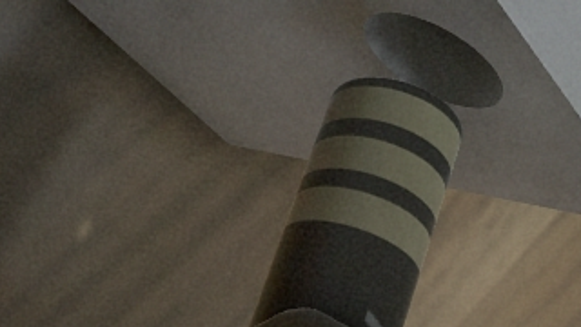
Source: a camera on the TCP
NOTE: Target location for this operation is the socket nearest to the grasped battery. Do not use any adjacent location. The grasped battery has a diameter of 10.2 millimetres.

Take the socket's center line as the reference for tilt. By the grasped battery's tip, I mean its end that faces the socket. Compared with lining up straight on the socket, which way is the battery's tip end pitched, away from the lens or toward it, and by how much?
Away from the lens, 9°

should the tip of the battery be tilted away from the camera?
no

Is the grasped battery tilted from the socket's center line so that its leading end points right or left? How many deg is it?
10 deg left

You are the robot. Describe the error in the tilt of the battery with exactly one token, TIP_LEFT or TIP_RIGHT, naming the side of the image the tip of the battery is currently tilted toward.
TIP_LEFT

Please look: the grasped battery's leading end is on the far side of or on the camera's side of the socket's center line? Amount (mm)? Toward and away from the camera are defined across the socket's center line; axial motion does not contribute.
2.3 mm to the far side

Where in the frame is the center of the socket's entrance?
[432, 62]

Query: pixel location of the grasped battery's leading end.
[401, 103]

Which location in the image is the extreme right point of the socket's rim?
[500, 100]

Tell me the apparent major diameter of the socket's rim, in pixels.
156

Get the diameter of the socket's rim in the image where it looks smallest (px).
65

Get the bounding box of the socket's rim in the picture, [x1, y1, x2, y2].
[363, 12, 503, 108]

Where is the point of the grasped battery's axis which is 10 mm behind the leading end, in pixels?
[361, 220]

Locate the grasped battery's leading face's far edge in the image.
[386, 133]

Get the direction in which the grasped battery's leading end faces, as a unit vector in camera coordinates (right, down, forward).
[0.31, -0.90, 0.30]

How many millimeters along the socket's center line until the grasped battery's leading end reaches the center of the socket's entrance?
3.0 mm

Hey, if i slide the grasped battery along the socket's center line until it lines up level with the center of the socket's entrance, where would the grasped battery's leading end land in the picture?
[420, 70]

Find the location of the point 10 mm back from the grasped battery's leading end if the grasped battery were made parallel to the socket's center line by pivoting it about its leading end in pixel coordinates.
[336, 217]
